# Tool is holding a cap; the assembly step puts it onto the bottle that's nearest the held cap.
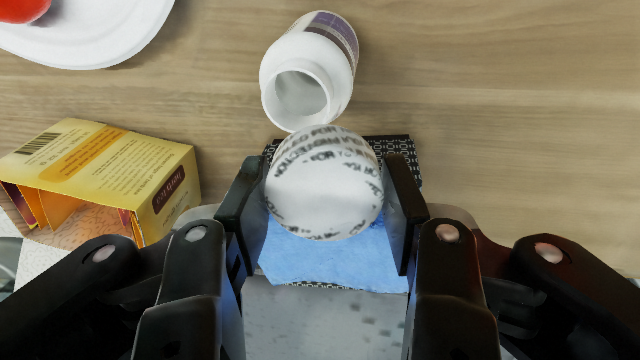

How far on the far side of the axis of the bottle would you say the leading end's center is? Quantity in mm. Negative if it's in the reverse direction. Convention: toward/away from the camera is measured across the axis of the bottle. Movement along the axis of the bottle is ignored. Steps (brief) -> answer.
Leading end at [325, 170], bottle at [295, 103]
Gap along the axis ≈ 33.5 mm
Pushed straight on, it lands at [336, 126]
Its miss has a component of 6.4 px away from the camera
Scale that way ≈ 2.04 px/mm
Offset = 6.4 / 2.04 = 3.1 mm
Answer: 3.1
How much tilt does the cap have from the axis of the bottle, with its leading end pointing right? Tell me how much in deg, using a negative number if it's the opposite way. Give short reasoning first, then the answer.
Leading end at [325, 170]
10 mm back along its center line: [325, 187]
If it were straight, that would be at [321, 187]
The difference has a component of 3.6 px right
At about 2.96 px/mm, that's 3.6 / 2.96 = 1.2 mm
Its rear end leans asin(1.2 / 10) = 7° that way, so its leading end points left
Answer: -7
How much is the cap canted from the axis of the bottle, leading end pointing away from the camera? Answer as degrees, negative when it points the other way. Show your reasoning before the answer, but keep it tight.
Leading end at [325, 170]
10 mm back along its center line: [325, 187]
If it were straight, that would be at [321, 187]
The difference has a component of 1.4 px towards the camera
At about 2.29 px/mm, that's 1.4 / 2.29 = 0.6 mm
Its rear end leans asin(0.6 / 10) = 3° that way, so its leading end points away from the camera
Answer: 3
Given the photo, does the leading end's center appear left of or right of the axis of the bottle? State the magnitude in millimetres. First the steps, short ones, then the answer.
Leading end at [325, 170], bottle at [295, 103]
Gap along the axis ≈ 33.5 mm
Pushed straight on, it lands at [336, 126]
Its miss has a component of 46.5 px right
Scale that way ≈ 2.28 px/mm
Offset = 46.5 / 2.28 = 20.4 mm
Answer: right, 20.4 mm
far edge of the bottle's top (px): [286, 131]
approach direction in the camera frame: [0.16, -0.61, 0.78]
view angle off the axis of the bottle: 28 degrees
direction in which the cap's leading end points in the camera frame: [0.02, -0.60, 0.80]
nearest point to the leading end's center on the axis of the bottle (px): [274, 142]
